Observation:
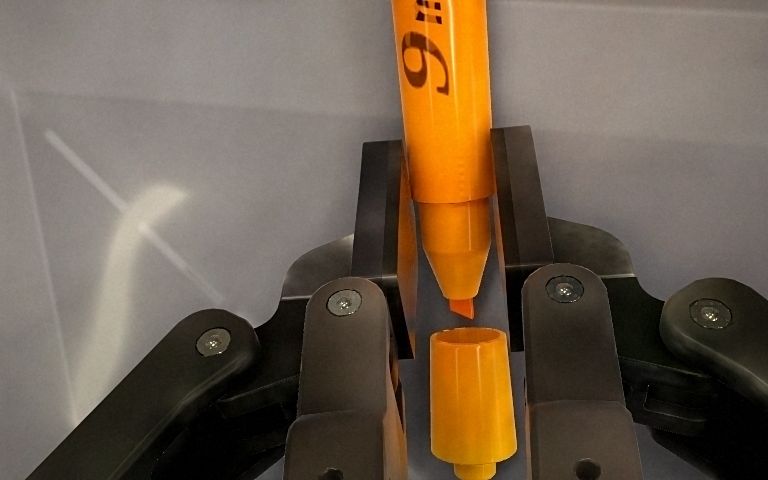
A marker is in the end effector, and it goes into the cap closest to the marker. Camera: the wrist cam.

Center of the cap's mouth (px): x=467, y=335
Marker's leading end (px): x=465, y=317
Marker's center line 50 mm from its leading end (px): x=446, y=72
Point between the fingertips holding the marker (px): x=450, y=174
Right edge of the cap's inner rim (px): x=500, y=334
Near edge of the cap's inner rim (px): x=468, y=343
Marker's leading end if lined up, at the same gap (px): x=466, y=315
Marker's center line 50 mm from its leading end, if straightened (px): x=451, y=73
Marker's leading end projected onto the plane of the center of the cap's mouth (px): x=466, y=337

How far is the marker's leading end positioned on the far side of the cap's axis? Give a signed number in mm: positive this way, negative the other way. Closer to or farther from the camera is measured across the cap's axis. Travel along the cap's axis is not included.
-1.9

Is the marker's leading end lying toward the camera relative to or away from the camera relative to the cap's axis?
Toward

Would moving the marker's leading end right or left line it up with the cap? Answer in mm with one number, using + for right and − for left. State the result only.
+0.4

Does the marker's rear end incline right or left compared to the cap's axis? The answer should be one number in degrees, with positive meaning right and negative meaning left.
-1

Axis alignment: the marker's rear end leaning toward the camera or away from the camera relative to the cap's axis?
Toward
